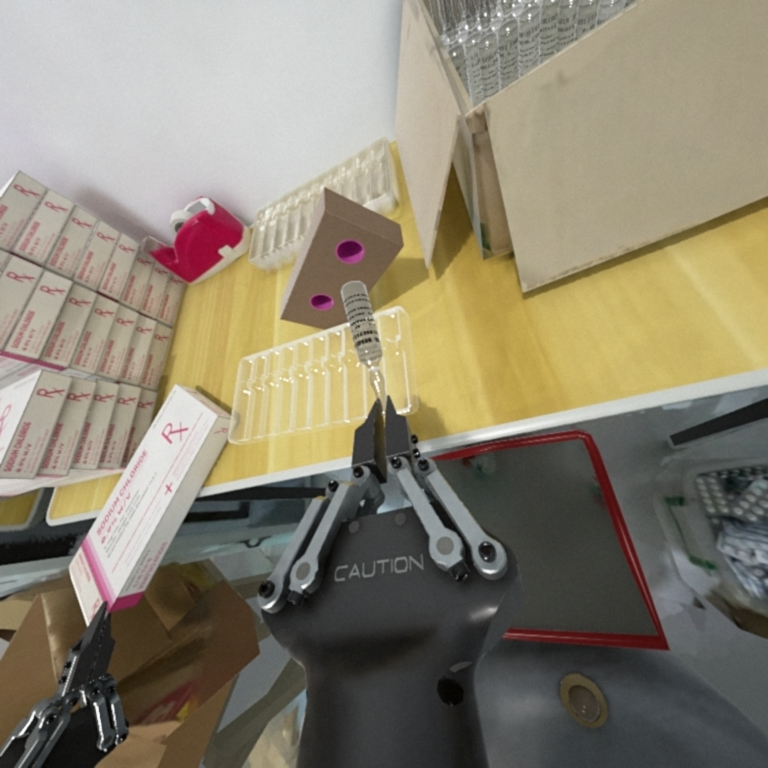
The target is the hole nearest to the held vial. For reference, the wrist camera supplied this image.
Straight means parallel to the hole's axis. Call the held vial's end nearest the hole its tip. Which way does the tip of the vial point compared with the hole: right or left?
Left

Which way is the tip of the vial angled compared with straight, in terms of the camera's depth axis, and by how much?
Toward the camera, 12.6°

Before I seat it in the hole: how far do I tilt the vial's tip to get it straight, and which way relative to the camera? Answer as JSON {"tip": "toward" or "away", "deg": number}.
{"tip": "away", "deg": 12.6}

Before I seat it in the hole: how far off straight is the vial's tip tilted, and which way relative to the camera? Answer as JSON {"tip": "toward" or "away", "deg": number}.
{"tip": "toward", "deg": 12.6}

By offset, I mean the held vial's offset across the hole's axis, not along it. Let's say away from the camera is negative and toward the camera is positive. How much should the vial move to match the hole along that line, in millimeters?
+6 mm

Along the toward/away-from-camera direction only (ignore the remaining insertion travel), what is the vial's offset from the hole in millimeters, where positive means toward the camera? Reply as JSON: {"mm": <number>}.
{"mm": -6}

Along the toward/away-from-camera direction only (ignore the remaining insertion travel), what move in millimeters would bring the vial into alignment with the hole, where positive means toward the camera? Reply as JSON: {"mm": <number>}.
{"mm": 6}
